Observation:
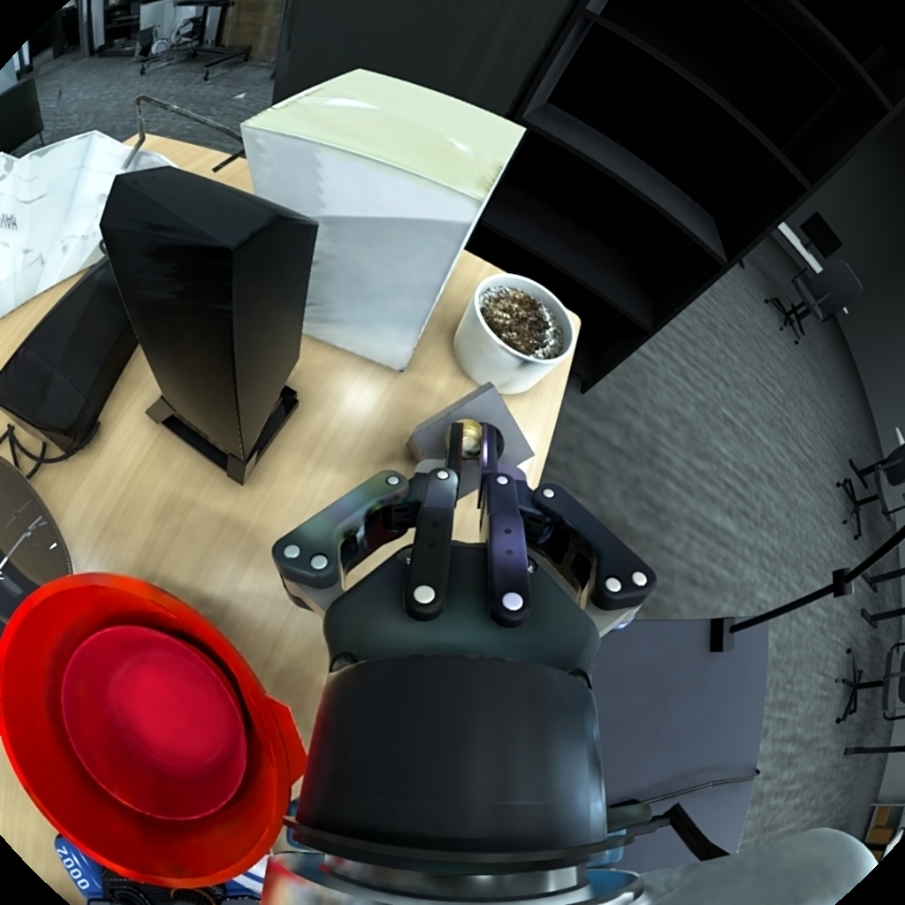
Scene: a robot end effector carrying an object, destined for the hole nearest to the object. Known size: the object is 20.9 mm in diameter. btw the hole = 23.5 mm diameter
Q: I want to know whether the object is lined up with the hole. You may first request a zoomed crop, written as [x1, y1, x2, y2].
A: [400, 370, 540, 510]
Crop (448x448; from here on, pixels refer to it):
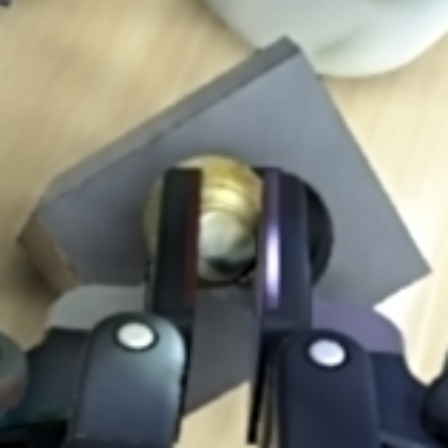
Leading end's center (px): [209, 222]
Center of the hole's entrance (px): [261, 238]
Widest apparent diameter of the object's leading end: 132 px
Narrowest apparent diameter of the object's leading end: 130 px
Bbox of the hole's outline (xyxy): [188, 167, 333, 308]
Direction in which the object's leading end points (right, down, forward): [-0.01, -0.14, 0.99]
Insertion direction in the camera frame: [0.01, -0.24, 0.97]
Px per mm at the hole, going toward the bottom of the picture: 6.1
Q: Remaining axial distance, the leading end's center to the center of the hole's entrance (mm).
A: Unclear from nearly end-on: about 0 to 21 mm. A side view would settle it.
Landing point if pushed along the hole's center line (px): [209, 219]
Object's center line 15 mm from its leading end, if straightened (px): [211, 243]
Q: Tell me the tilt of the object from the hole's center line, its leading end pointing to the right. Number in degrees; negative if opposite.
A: -1
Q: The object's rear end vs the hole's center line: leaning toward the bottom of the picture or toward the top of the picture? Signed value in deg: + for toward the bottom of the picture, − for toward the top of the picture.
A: -5
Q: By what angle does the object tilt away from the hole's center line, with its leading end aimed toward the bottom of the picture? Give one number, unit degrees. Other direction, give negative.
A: 5
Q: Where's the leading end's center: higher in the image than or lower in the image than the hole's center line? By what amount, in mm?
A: 3 mm higher
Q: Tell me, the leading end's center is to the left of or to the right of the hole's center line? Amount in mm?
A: 8 mm left
